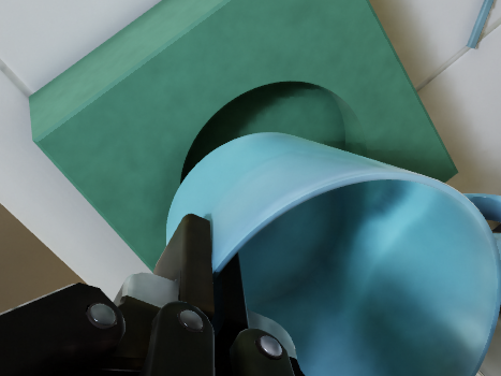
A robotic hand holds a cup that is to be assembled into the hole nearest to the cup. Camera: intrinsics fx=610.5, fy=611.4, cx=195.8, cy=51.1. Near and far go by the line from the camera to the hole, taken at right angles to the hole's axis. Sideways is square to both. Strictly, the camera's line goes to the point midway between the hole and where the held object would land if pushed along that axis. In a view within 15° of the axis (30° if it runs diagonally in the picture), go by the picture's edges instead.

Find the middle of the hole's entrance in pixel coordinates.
(277, 176)
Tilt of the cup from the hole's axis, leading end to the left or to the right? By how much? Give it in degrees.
2 deg left
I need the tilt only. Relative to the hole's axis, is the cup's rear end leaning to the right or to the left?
right
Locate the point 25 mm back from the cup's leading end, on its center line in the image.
(284, 255)
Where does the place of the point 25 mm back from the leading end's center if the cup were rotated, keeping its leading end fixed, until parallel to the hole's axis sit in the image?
(283, 258)
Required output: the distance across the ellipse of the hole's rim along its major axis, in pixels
201
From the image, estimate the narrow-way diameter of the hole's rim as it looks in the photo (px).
164
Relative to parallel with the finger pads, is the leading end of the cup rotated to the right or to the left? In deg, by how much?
14 deg left
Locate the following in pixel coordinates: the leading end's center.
(254, 216)
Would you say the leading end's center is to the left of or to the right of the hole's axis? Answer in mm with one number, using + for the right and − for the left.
-15.9
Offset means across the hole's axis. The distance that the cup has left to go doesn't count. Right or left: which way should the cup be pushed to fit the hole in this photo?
It should be pushed to the right.
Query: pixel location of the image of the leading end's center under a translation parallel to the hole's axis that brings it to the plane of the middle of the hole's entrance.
(240, 195)
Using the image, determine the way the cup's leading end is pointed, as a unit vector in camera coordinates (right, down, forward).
[-0.30, -0.25, 0.92]
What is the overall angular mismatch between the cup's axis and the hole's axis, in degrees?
2
